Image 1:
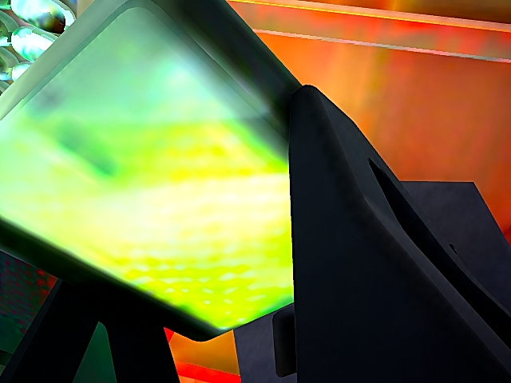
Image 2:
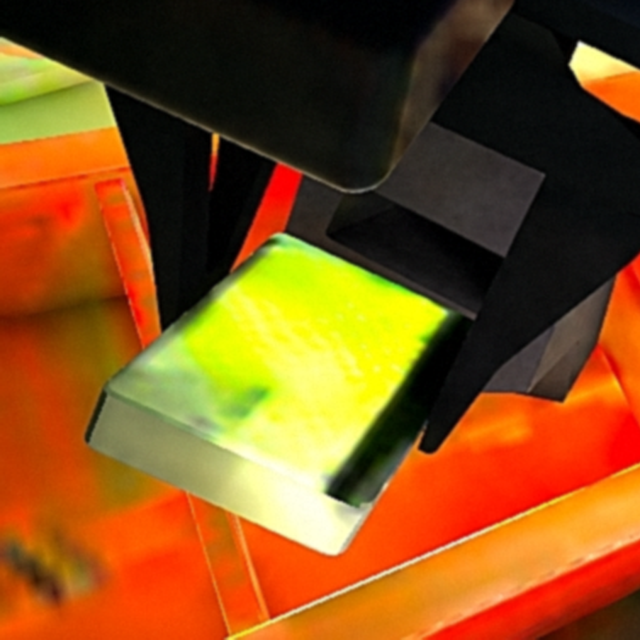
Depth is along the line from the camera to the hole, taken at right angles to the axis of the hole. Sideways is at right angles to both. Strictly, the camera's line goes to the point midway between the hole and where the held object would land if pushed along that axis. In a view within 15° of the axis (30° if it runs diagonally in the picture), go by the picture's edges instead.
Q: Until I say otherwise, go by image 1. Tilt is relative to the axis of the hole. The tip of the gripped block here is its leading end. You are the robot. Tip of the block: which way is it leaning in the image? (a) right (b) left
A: a
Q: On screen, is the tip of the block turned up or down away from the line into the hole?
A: down
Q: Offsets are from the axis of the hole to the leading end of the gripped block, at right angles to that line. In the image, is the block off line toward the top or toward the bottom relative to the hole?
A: Toward the top
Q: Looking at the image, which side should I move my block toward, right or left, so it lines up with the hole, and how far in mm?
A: Right, 3.8 mm
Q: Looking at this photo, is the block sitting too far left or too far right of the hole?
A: It's sitting too far left.
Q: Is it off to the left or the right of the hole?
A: left
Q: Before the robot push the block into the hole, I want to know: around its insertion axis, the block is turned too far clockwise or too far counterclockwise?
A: Too far clockwise
